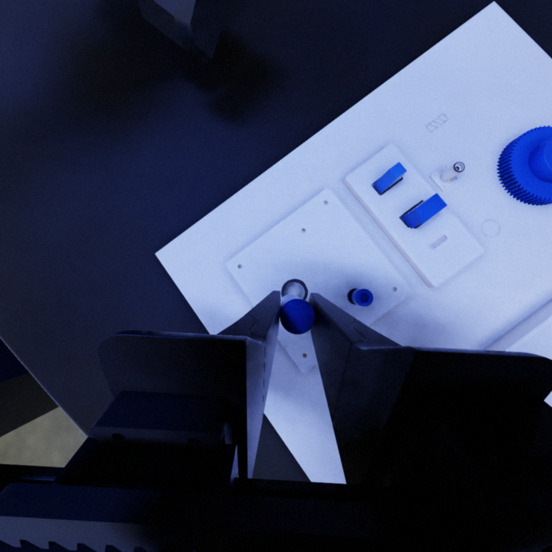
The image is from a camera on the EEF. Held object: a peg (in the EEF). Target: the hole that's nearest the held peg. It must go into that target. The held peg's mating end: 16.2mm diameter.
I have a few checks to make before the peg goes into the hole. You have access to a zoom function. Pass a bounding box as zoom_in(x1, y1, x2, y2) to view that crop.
zoom_in(240, 250, 340, 350)
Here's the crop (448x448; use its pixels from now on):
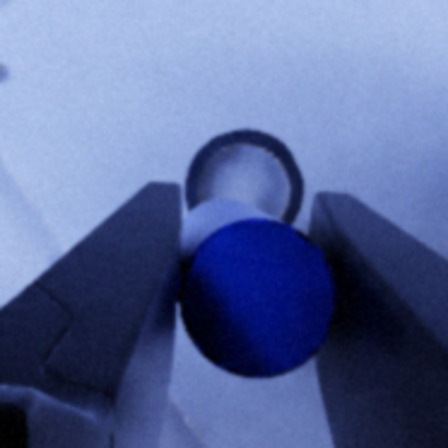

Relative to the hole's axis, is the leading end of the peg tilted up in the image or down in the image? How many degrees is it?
Up, 1°

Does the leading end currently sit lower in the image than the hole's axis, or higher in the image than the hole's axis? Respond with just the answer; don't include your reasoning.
Lower

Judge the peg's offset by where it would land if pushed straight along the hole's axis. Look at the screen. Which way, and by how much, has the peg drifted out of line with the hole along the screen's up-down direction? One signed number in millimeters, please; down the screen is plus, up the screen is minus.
+8.9 mm

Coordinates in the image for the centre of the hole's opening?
(243, 190)

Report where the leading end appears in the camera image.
(224, 250)

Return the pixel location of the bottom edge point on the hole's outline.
(244, 237)

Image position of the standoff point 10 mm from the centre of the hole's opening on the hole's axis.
(245, 191)

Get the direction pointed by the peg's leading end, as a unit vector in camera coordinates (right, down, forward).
[0.00, 0.05, 1.00]

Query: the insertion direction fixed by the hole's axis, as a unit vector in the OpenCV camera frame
[0.05, 0.07, 1.00]

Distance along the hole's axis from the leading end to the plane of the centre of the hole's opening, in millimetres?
Unclear when looking along the axis: roughly 18 to 36 mm. A look from the side would help.

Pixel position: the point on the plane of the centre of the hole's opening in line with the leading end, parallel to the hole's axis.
(222, 238)

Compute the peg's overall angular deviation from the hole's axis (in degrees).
3°
